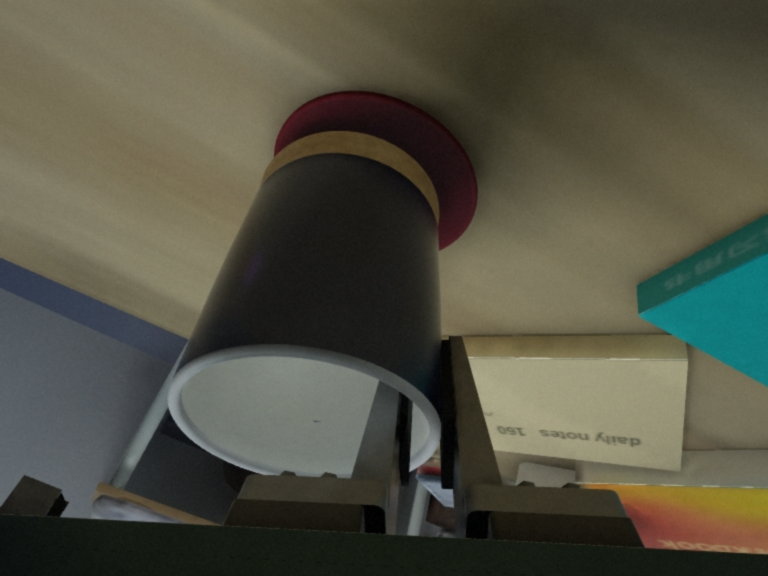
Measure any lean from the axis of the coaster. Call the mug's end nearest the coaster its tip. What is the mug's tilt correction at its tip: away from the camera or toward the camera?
The tip needs 10° toward the camera.
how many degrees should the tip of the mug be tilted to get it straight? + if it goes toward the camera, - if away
+10°
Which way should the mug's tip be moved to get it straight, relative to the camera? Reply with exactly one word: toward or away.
toward
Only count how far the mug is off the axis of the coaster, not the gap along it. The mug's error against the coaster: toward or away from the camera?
Away
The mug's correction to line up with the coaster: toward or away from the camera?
Toward
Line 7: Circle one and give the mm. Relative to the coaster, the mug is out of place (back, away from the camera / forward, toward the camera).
Back, away from the camera, 5.8 mm
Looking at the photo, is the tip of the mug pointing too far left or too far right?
It's pointing too far left.
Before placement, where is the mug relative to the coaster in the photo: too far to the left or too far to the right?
It's too far to the left.
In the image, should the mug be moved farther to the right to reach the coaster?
Yes
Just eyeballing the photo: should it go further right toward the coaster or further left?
It should go further right.
